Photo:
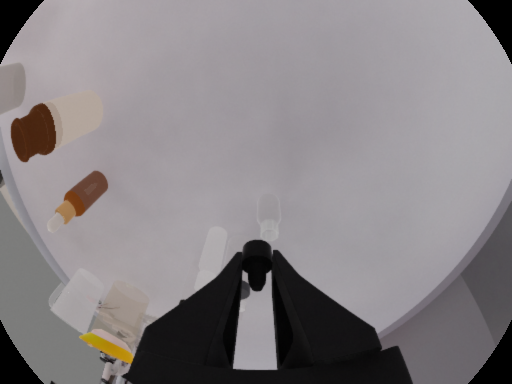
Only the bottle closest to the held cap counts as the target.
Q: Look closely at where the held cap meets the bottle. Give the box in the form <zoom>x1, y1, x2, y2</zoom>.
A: <zoom>180, 200, 310, 330</zoom>
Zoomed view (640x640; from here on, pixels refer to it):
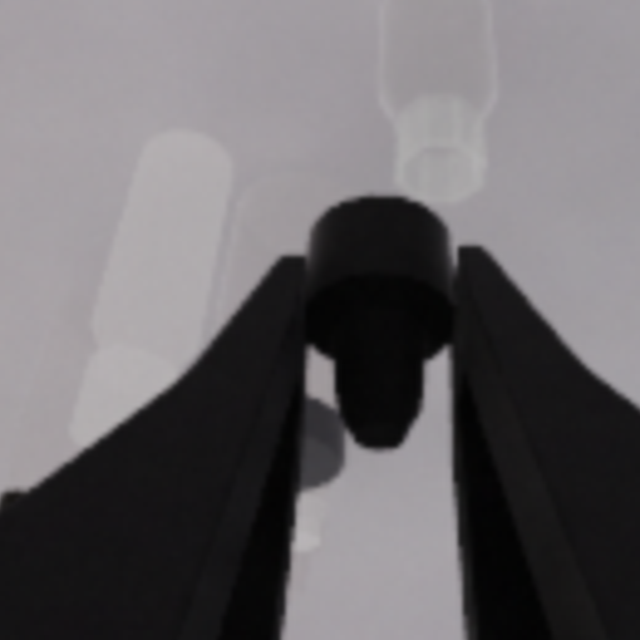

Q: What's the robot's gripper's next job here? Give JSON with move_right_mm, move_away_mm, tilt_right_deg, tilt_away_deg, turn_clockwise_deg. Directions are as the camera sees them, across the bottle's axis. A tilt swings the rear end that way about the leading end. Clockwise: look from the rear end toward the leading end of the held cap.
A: {"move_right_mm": 8.2, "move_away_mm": 7.7, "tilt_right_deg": -1, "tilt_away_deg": 3, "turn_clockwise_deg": 0}

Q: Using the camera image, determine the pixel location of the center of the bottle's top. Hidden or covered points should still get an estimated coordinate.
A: (439, 173)

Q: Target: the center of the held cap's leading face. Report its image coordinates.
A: (379, 246)

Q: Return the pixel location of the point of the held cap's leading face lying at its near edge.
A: (377, 193)

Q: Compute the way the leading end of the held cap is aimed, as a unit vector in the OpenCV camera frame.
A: [0.02, -0.48, 0.88]

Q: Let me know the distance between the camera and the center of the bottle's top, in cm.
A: 14.5 cm

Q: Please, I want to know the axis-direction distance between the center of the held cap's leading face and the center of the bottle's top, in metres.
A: 0.0216
